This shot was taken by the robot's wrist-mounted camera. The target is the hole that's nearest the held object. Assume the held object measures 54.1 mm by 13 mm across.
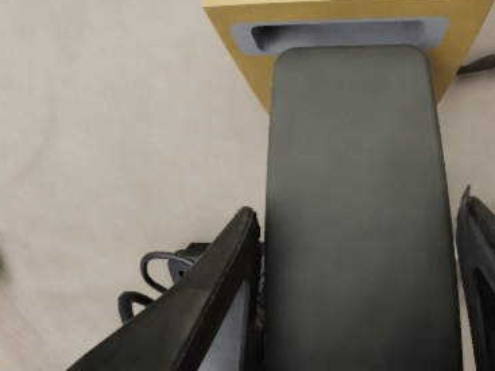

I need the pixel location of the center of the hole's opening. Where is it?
(339,37)

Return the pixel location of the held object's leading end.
(350,52)

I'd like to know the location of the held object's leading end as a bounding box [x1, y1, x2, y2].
[285, 41, 416, 62]

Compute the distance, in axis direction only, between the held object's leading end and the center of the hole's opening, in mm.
1.9 mm

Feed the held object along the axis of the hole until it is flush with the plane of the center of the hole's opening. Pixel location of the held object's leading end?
(350,47)

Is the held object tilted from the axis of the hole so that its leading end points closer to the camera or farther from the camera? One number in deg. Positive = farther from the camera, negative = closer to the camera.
5

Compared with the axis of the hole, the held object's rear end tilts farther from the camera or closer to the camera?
Closer

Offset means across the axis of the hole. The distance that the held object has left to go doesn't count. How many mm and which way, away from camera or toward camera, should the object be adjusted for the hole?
7.6 mm toward the camera.

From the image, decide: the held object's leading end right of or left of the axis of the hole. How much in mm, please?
Right, 4.0 mm
